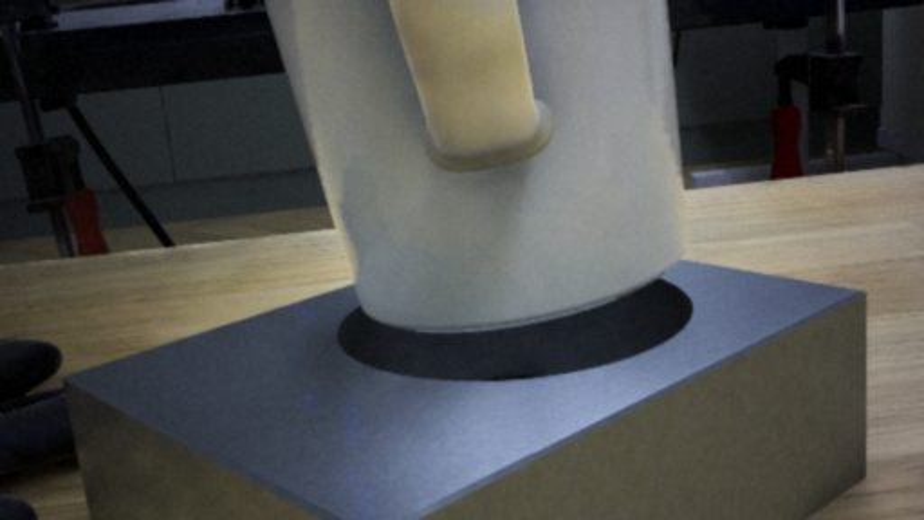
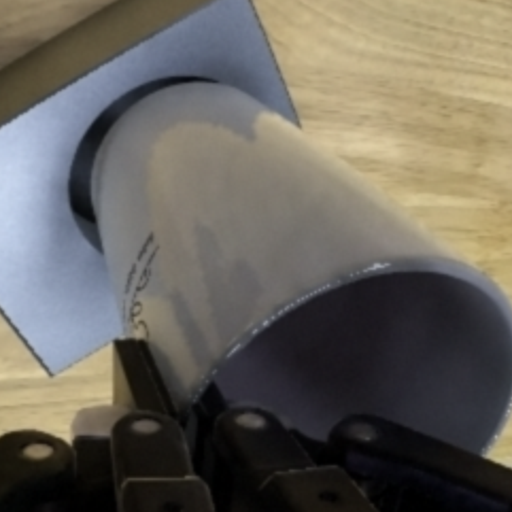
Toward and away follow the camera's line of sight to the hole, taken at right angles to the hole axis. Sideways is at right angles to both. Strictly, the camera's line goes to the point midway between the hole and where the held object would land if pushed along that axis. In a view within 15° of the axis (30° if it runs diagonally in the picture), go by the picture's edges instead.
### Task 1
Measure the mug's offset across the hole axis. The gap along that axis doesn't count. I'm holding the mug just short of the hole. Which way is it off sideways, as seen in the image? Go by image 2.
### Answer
Right.
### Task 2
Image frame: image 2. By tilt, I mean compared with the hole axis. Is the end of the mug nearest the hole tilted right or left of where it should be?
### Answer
right
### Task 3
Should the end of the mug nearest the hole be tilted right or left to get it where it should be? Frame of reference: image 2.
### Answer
left
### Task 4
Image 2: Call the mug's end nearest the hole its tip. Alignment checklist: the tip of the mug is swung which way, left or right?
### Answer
right
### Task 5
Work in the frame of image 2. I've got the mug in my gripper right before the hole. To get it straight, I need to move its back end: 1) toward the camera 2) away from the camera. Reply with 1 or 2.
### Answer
2
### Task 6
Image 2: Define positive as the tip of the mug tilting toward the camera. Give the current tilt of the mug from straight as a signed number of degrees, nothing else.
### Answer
-6
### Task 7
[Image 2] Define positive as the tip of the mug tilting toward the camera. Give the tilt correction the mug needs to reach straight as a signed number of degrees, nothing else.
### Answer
6
